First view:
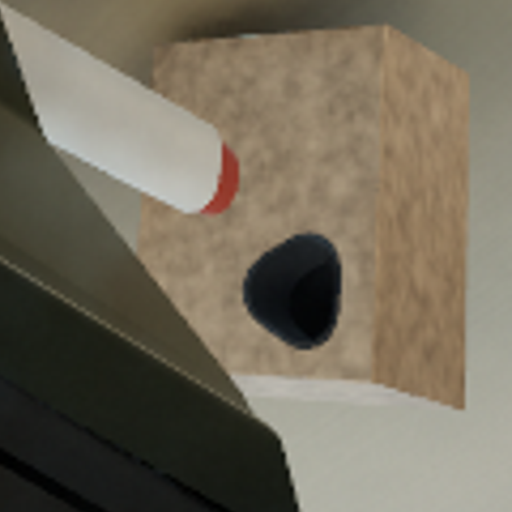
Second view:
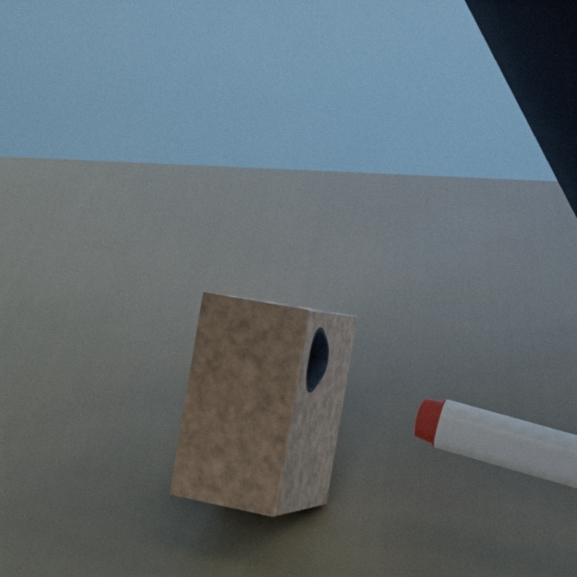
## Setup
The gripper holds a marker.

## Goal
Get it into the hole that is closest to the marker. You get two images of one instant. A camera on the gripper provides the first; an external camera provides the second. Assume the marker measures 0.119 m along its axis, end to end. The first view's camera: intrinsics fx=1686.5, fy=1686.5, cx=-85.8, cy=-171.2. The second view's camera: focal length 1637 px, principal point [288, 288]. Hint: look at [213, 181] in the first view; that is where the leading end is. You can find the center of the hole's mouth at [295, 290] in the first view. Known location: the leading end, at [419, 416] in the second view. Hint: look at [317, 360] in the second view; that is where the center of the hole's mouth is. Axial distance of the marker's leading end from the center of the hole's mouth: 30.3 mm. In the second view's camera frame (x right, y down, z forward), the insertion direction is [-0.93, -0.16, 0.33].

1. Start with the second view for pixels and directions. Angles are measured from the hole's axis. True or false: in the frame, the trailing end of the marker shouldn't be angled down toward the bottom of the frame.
True
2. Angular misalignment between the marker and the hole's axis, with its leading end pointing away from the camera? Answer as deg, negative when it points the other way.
-3
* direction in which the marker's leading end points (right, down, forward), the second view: [-0.93, -0.25, 0.29]
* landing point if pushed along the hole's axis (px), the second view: [306, 395]
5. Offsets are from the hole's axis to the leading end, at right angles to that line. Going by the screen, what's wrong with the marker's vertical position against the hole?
It's low
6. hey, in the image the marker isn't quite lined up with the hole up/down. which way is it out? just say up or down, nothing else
down
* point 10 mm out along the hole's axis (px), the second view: [353, 366]
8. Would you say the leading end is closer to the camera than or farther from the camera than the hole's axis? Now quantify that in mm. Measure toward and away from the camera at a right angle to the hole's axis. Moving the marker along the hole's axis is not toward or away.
3 mm closer
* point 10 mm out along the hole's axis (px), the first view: [260, 277]
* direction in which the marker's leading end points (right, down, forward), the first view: [0.67, 0.44, 0.59]
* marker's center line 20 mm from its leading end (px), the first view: [126, 134]
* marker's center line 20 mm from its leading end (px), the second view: [495, 438]
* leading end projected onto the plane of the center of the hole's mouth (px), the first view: [322, 227]
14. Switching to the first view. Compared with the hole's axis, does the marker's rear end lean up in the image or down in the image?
up
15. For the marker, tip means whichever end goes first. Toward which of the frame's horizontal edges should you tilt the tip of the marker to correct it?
Toward the top edge
